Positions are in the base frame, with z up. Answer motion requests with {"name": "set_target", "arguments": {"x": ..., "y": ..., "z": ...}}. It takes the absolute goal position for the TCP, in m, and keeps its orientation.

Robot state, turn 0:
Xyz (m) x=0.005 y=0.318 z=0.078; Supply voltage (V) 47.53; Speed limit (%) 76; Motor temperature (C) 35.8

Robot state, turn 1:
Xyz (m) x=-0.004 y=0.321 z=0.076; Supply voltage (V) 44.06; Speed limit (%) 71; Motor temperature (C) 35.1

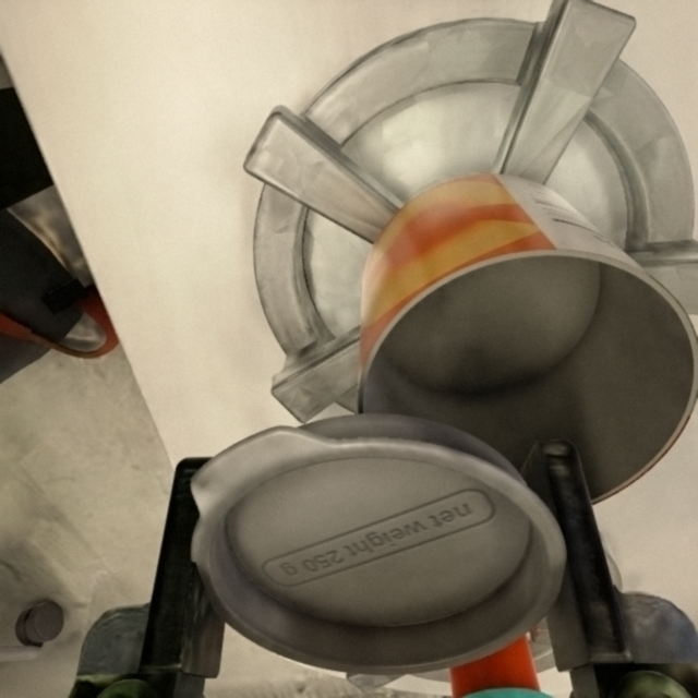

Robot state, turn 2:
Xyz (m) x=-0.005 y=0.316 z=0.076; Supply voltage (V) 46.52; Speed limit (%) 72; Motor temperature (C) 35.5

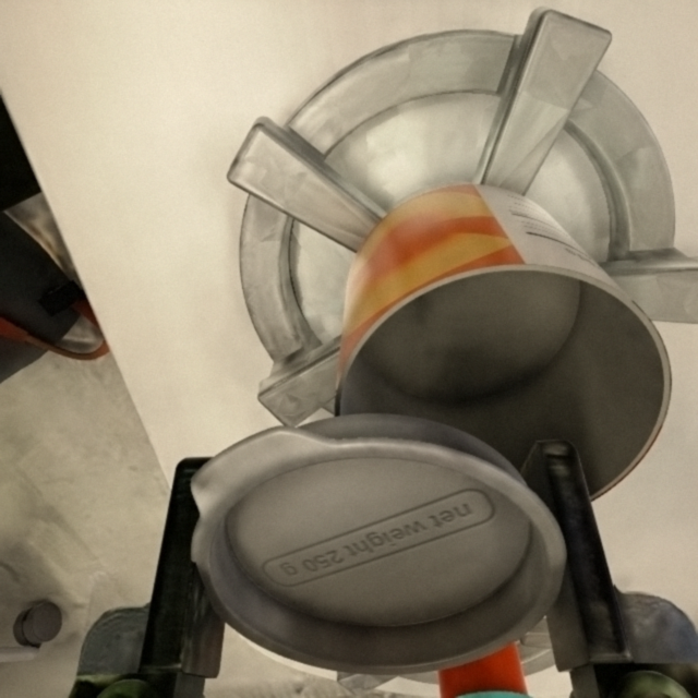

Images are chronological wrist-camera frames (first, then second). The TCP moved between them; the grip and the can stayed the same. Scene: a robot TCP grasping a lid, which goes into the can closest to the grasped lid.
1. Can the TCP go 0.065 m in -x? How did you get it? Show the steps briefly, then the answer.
Now at x=-0.005 y=0.316 z=0.076
Move by x=-0.065 y=0.000 z=0.000
x: -0.005 - 0.065 = -0.070
y: 0.316 + 0.000 = 0.316
z: 0.076 + 0.000 = 0.076
=> {"name": "set_target", "arguments": {"x": -0.070, "y": 0.316, "z": 0.076}}

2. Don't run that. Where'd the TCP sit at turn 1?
x=-0.004 y=0.321 z=0.076

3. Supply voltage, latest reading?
46.52 V

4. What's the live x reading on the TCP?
-0.005 m
